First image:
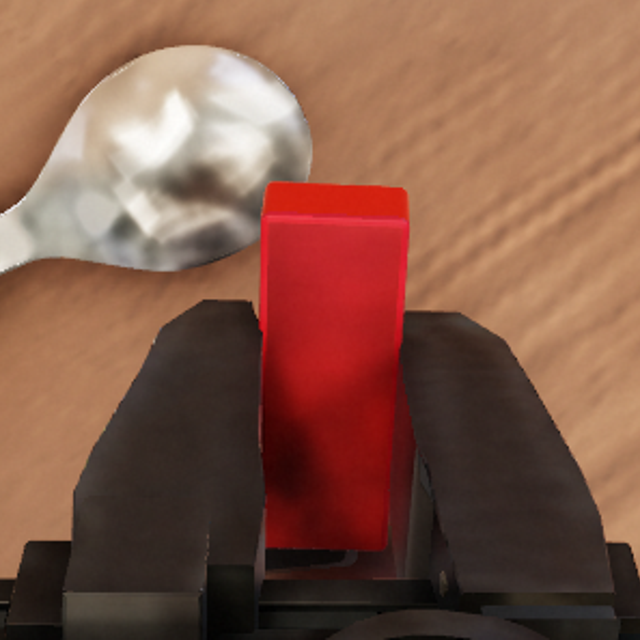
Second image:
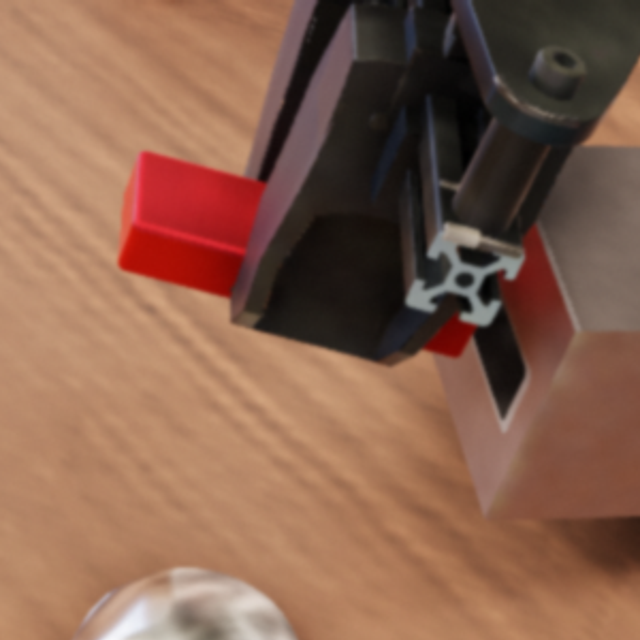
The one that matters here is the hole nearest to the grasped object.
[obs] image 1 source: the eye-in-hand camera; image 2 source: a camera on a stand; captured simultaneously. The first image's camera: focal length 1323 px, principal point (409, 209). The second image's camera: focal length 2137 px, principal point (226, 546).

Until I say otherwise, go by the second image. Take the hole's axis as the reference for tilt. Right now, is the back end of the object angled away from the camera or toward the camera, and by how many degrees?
Away from the camera, 5 degrees

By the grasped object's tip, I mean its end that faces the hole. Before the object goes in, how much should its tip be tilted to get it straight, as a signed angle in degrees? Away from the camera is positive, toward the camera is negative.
+5°

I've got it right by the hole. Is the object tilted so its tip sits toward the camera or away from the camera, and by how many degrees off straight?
Tip toward the camera, 5°

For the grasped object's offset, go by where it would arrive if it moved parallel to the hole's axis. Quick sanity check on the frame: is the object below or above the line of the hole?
Above

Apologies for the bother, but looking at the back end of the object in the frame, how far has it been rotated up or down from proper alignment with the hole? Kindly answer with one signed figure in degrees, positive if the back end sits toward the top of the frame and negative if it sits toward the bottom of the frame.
+15°

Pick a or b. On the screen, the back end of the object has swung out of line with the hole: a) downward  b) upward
b

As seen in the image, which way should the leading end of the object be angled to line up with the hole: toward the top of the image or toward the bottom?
top

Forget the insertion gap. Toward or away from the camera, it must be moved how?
Toward the camera

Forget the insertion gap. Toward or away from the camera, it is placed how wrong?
Too far away from the camera

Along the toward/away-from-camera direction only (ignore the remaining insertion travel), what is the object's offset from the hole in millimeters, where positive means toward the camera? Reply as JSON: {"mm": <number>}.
{"mm": -3}
